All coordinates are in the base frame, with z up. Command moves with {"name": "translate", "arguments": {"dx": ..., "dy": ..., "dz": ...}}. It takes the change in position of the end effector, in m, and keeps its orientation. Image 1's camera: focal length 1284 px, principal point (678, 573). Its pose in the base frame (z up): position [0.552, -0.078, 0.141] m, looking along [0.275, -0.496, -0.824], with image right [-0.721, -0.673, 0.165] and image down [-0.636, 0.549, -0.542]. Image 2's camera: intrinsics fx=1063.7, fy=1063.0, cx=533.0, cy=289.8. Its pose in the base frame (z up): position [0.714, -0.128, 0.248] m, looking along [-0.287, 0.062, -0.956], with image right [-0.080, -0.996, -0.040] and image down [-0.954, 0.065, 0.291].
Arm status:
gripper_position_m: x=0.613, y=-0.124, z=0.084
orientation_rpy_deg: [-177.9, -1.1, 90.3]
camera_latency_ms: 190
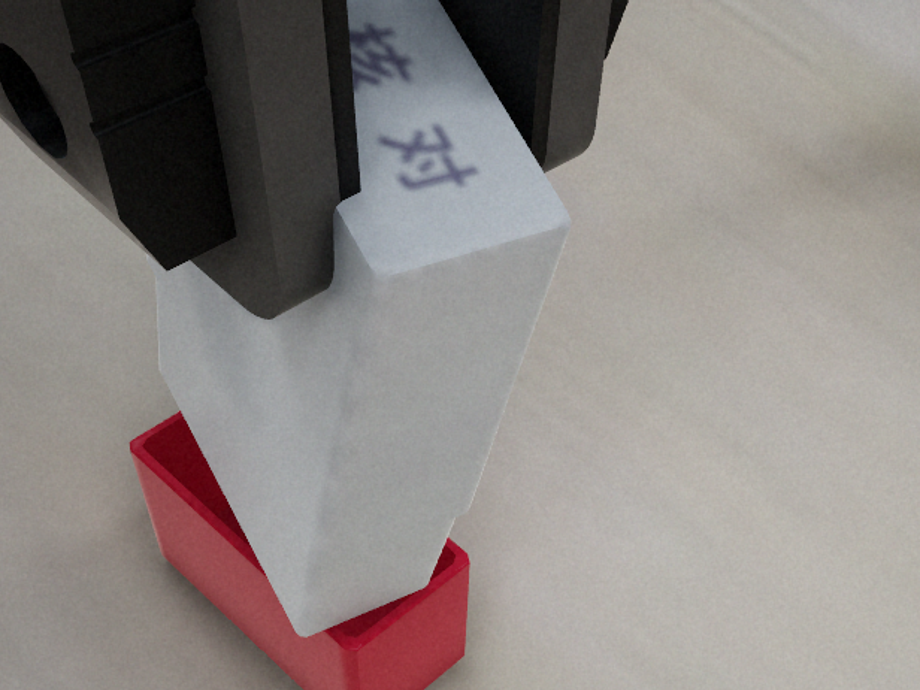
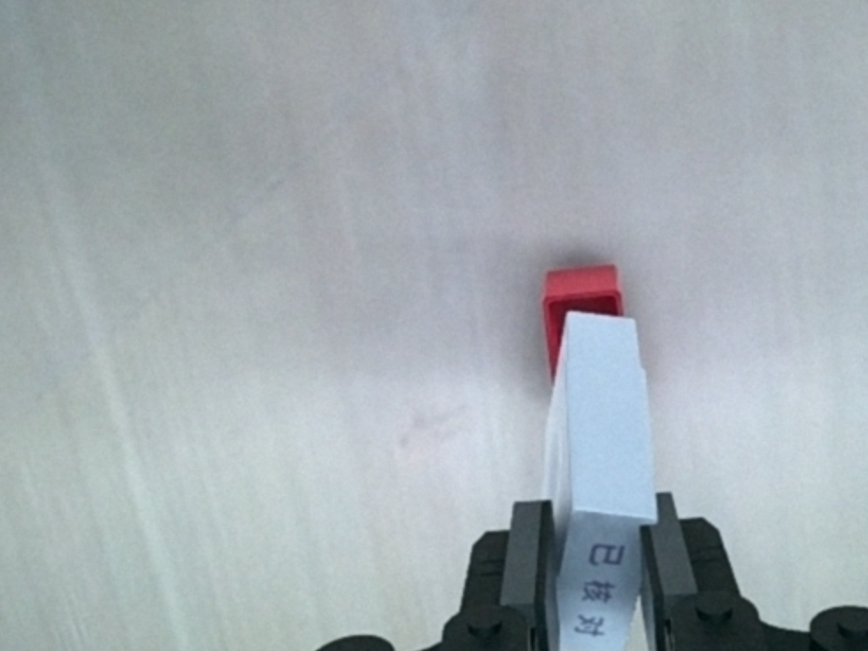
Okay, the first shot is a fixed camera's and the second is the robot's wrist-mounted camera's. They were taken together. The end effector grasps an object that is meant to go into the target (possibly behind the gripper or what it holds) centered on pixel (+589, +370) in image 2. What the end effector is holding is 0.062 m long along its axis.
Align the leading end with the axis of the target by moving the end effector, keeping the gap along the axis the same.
{"name": "translate", "arguments": {"dx": 0.000, "dy": 0.000, "dz": 0.000}}
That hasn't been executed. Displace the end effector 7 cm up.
{"name": "translate", "arguments": {"dx": 0.000, "dy": 0.000, "dz": 0.070}}
